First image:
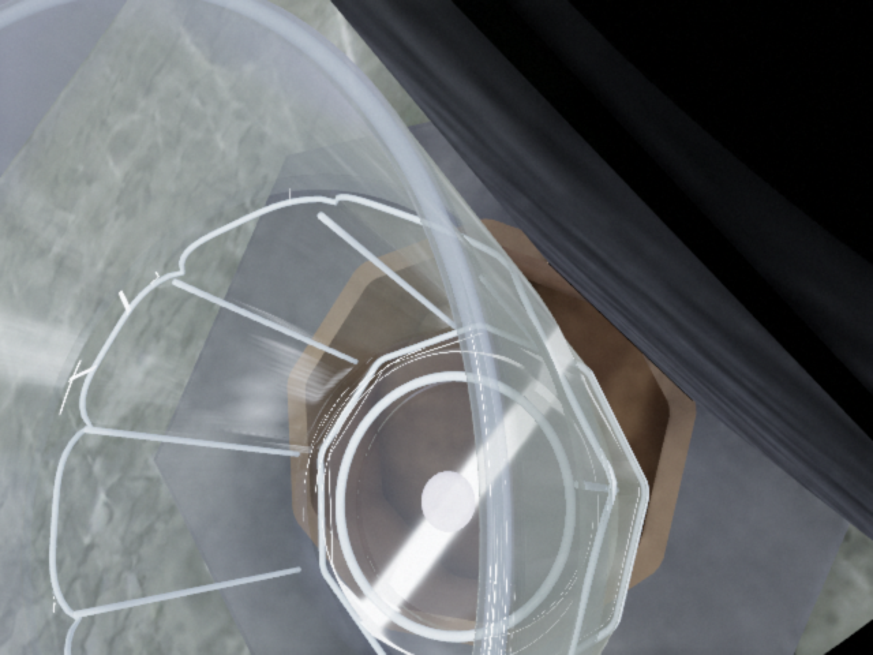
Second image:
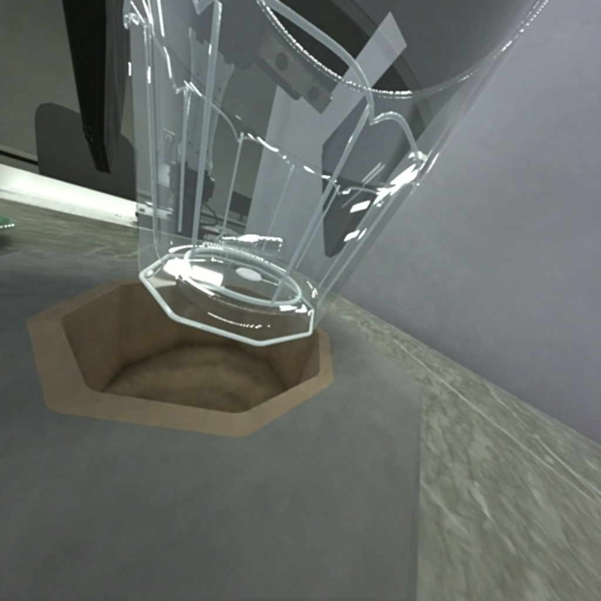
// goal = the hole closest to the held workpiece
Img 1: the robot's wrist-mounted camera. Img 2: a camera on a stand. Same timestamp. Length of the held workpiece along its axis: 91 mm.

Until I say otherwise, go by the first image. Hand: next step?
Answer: Tilt the held workpiece's back end 4° down in the image and 6° closer to the camera, pivoting on its leading end. Move the held workpiece 13.0 mm up in the image. Then push it straight in.

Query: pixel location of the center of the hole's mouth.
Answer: [469, 428]

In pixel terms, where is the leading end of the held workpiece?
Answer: [466, 501]

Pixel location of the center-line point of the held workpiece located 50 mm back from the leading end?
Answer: [298, 504]

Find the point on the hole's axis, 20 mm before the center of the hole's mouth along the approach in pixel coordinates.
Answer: [434, 425]

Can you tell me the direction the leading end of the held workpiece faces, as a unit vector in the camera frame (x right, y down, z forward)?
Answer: [0.43, 0.20, 0.88]

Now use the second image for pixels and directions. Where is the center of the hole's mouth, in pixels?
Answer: [225, 318]

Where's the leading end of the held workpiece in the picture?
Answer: [243, 291]

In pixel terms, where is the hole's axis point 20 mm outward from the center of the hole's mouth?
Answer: [237, 262]

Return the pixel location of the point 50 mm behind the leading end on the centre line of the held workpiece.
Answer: [291, 151]

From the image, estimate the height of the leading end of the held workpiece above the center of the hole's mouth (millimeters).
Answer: 6.4 mm

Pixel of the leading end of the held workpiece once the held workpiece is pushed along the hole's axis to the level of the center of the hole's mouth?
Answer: [239, 306]

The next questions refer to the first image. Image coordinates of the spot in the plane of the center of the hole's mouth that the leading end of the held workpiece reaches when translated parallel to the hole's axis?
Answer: [476, 498]
